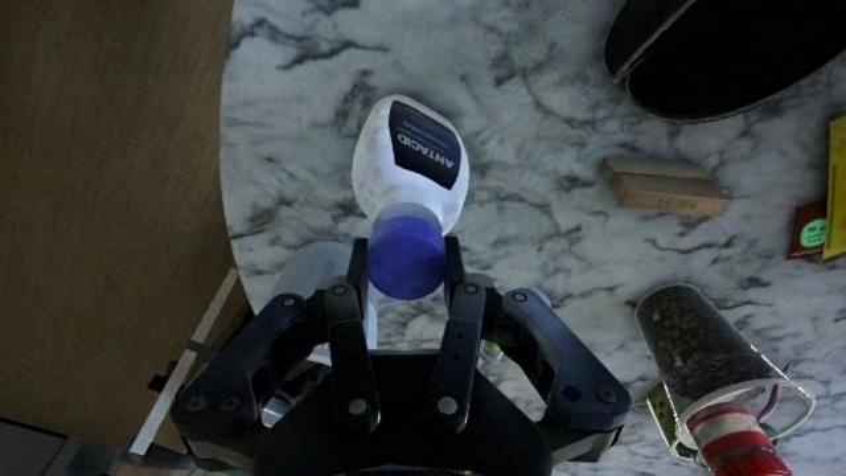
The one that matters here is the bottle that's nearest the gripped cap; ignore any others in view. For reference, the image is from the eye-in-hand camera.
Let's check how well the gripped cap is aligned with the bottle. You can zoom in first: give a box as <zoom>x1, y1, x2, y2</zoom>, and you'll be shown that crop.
<zoom>350, 180, 490, 320</zoom>
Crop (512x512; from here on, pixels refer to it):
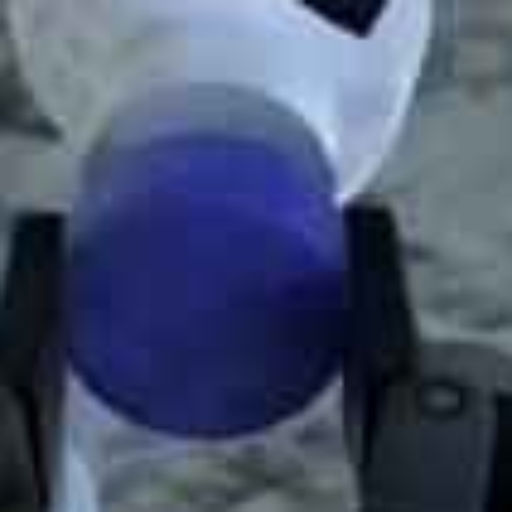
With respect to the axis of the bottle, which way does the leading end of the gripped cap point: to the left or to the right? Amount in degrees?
Left, 1 degree
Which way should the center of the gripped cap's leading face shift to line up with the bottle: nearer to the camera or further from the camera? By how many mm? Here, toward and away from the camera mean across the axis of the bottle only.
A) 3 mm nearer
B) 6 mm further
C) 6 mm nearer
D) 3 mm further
C
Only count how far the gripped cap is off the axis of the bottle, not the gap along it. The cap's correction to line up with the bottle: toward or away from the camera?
Toward
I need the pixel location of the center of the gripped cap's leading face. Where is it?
[207, 260]
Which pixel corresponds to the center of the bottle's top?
[207, 193]
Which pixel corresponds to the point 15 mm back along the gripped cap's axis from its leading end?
[206, 324]
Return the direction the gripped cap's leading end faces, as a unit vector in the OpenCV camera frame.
[-0.02, -0.52, 0.85]
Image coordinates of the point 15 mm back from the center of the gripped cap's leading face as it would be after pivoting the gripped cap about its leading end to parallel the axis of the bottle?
[203, 332]
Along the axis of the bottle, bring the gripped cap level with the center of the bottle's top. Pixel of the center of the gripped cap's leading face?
[209, 228]
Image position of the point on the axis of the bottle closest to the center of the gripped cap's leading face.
[205, 224]
